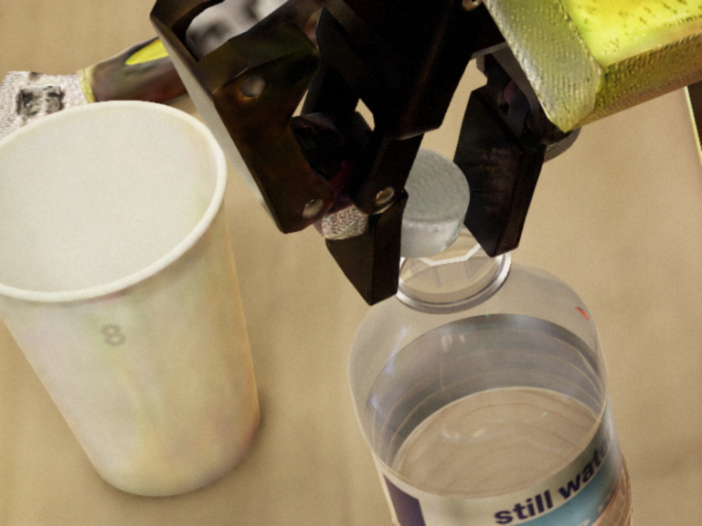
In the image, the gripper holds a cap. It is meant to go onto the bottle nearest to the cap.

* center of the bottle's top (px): [446, 233]
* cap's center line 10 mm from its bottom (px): [411, 186]
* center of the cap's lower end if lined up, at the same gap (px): [437, 197]
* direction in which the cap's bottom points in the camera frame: [-0.09, 0.62, 0.78]
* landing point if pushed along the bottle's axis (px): [416, 250]
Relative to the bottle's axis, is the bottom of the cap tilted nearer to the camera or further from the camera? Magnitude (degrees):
further, 9.4 degrees
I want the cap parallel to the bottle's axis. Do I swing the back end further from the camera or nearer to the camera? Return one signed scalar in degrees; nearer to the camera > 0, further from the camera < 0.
-9.4
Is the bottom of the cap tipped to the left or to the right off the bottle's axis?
left
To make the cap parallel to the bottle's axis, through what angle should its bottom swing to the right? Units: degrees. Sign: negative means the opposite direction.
+15.5
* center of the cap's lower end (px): [406, 214]
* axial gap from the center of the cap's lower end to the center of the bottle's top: 12 mm
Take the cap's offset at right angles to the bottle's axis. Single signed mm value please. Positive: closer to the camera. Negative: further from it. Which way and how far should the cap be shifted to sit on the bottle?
-3
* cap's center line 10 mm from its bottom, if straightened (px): [398, 183]
